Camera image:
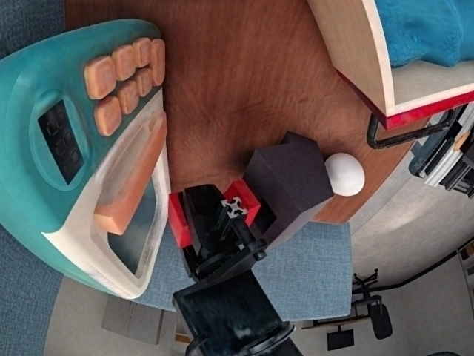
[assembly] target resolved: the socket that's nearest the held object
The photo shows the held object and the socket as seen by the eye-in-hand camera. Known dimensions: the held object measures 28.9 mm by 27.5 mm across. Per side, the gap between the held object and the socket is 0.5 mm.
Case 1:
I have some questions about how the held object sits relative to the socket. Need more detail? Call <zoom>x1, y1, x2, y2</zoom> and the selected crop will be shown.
<zoom>150, 100, 320, 270</zoom>
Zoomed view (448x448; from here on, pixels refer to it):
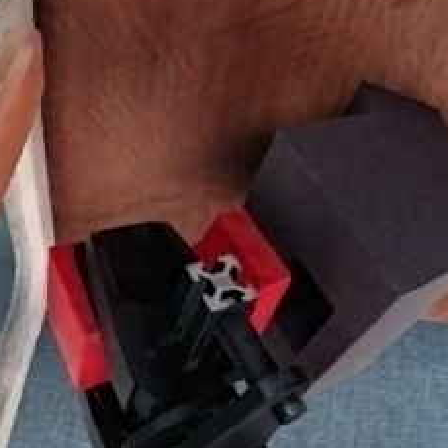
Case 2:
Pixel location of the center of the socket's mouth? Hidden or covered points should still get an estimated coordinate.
x=290, y=298
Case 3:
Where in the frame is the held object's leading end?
x=253, y=273
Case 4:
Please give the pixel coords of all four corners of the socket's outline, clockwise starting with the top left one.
x=283, y=235, x=334, y=311, x=296, y=355, x=253, y=286
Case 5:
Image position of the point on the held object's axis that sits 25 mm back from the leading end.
x=180, y=292
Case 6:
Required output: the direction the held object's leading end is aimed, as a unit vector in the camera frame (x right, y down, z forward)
[0.84, -0.16, 0.52]
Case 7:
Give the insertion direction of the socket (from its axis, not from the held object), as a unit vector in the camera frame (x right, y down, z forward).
[0.84, -0.22, 0.51]
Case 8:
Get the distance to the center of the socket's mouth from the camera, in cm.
17.3 cm
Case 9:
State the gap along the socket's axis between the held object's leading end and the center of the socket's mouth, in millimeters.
11 mm
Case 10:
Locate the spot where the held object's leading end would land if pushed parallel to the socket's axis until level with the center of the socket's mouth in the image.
x=280, y=263
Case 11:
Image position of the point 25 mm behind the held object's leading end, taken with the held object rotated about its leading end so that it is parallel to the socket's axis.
x=180, y=297
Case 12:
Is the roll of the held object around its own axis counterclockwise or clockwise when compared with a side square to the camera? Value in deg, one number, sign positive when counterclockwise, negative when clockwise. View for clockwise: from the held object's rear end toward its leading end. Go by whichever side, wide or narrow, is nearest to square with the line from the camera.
+32.2
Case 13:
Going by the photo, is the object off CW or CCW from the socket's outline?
It's off 5.9° CCW.
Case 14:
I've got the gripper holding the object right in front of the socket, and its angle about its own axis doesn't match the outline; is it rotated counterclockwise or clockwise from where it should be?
It's rotated 5.9° counterclockwise from where it should be.
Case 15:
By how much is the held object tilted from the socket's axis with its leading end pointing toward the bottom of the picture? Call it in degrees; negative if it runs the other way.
+3.0
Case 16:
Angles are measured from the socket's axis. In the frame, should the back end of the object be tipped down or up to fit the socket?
down
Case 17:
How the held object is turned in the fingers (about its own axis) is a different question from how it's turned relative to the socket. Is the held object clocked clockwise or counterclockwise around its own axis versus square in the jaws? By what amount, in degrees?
counterclockwise, 2.1°
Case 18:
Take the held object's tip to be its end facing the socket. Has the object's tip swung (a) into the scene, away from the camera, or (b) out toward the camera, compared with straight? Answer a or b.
a
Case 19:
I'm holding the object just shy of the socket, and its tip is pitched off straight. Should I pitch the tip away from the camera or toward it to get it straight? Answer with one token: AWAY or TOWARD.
TOWARD
